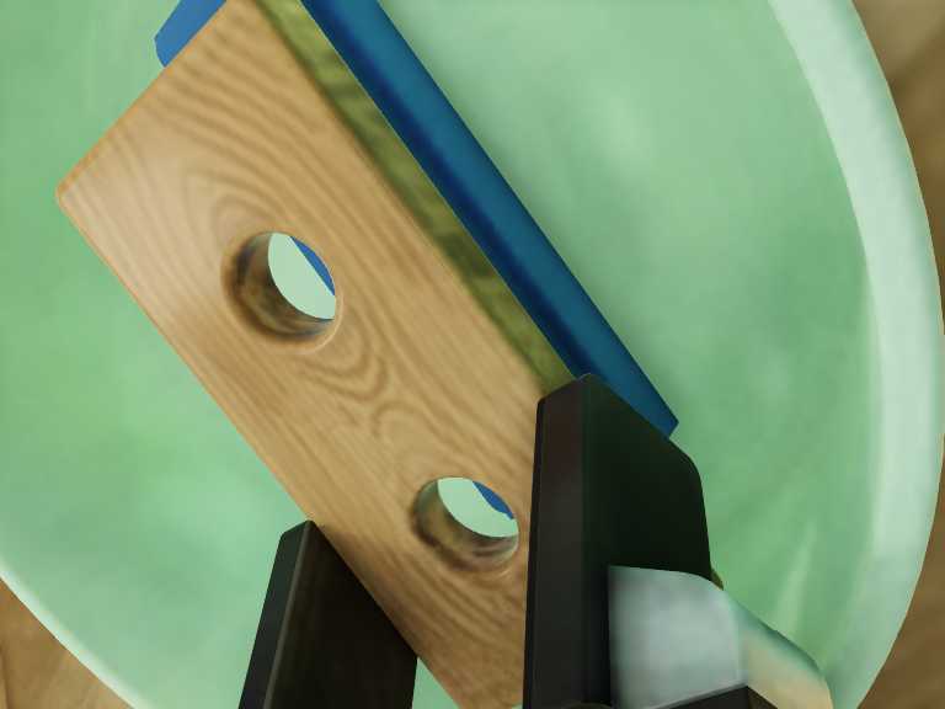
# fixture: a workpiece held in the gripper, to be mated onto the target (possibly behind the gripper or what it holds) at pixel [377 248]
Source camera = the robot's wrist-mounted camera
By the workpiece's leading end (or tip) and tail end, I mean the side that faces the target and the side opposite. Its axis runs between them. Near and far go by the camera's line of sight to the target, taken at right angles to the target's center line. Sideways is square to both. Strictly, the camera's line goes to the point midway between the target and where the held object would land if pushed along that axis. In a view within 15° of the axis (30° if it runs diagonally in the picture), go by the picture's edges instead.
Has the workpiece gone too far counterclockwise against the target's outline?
No
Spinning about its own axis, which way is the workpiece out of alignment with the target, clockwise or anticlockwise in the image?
It's out clockwise.
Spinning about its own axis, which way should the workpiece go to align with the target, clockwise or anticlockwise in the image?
It should go anticlockwise.
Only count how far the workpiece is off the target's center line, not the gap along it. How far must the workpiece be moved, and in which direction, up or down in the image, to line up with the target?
16.0 mm up
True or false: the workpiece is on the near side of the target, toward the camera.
True
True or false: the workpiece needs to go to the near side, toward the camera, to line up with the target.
False
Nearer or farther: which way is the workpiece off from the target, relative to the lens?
Nearer
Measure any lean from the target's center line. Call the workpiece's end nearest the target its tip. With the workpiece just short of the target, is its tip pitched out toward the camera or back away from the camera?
Back away from the camera
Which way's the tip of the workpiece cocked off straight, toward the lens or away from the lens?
Away
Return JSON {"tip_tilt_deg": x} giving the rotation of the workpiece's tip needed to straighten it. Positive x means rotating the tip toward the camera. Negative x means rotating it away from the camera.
{"tip_tilt_deg": 8}
